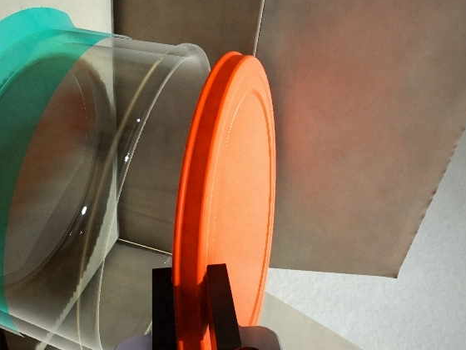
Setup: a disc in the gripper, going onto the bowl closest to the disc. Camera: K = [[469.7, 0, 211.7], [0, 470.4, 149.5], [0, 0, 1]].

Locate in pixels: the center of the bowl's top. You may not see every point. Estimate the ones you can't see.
(168, 204)

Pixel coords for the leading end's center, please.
(231, 216)

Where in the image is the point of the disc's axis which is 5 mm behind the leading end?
(241, 217)

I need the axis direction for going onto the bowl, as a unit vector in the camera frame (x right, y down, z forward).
[-0.96, -0.23, 0.16]

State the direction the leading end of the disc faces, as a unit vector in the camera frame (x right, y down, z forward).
[-0.96, -0.05, 0.29]

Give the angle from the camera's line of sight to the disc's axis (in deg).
76.3 degrees

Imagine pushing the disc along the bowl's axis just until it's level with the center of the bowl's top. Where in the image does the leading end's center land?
(177, 201)

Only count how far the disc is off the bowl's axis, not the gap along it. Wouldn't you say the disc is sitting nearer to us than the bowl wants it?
No

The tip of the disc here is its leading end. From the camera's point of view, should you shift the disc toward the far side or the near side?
The near side

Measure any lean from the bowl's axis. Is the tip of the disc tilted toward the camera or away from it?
away

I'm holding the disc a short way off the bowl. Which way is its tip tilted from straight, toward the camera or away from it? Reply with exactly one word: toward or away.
away

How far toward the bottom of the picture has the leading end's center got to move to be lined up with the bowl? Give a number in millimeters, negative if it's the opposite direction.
2.5

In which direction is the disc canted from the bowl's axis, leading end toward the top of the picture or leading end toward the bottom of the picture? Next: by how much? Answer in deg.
down, 9.1 degrees

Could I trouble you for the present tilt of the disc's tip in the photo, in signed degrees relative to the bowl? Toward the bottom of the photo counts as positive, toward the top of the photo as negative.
+9.1°
